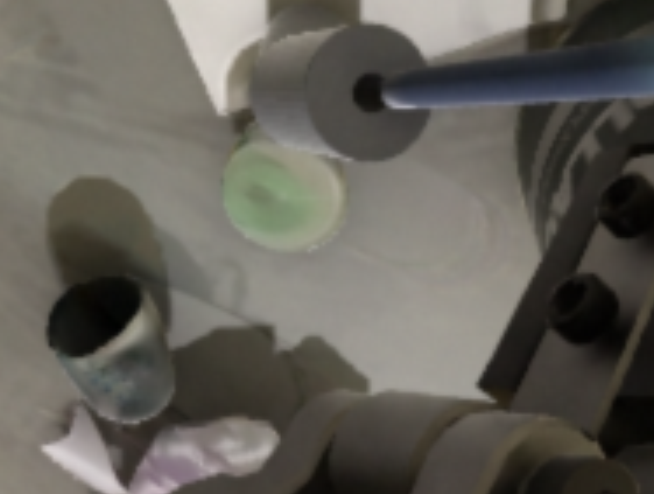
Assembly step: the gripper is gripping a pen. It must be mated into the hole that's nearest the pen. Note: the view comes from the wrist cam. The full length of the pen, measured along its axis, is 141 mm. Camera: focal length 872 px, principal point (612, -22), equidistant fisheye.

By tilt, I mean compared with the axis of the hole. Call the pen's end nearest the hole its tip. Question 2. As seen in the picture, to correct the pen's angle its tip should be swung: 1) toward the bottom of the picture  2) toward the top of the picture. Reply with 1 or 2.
2

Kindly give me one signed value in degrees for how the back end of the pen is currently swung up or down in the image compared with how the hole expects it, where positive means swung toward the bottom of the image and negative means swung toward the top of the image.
-2°

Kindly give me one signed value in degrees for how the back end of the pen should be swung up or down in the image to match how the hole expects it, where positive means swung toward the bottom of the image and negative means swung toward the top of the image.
+2°

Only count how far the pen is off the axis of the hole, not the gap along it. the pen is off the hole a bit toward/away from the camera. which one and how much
away, 2.0 mm

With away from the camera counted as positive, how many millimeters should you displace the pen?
-2.0 mm
